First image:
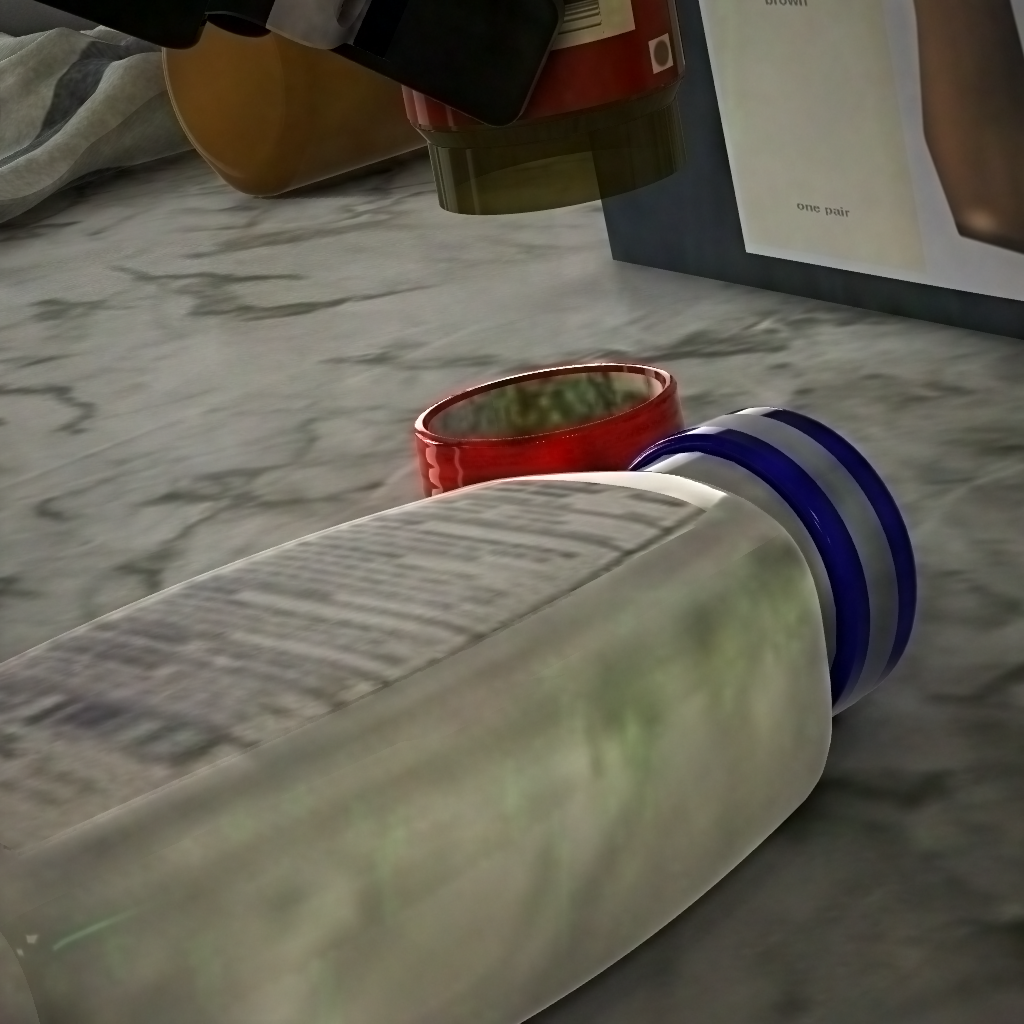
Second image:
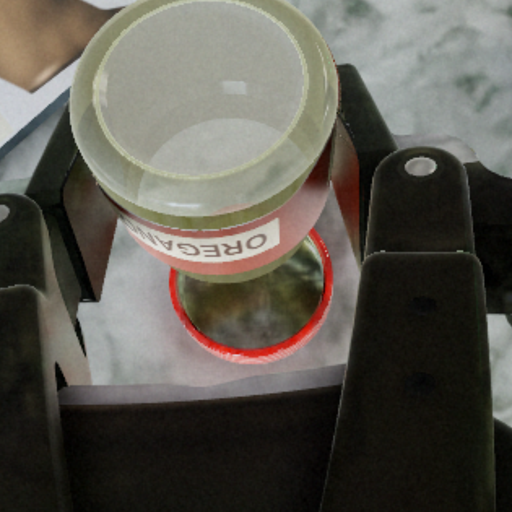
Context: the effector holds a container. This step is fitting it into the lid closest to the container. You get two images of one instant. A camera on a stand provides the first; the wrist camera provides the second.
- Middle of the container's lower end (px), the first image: [562, 181]
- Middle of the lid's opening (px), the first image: [544, 401]
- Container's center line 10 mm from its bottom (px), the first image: [551, 119]
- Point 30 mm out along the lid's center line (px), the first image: [512, 222]
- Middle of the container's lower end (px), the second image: [226, 196]
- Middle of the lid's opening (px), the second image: [250, 276]
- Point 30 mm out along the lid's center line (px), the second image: [239, 241]
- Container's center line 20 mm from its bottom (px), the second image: [216, 157]
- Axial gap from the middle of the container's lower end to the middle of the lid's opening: 35.4 mm
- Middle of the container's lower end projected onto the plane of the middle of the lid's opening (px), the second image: [241, 245]
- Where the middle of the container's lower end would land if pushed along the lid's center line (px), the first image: [599, 392]
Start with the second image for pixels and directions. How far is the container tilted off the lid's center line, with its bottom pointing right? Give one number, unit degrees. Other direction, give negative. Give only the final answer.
-1.2
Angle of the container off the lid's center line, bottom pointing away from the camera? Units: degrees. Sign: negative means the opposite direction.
0.5
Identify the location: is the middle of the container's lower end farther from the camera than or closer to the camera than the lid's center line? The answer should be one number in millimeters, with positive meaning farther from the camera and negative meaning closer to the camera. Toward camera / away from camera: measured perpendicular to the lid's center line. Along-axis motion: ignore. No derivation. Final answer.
9.1
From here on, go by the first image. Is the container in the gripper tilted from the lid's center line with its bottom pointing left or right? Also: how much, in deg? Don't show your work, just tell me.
0.5° right
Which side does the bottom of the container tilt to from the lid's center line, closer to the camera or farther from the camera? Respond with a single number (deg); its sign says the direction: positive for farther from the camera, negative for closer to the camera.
1.1
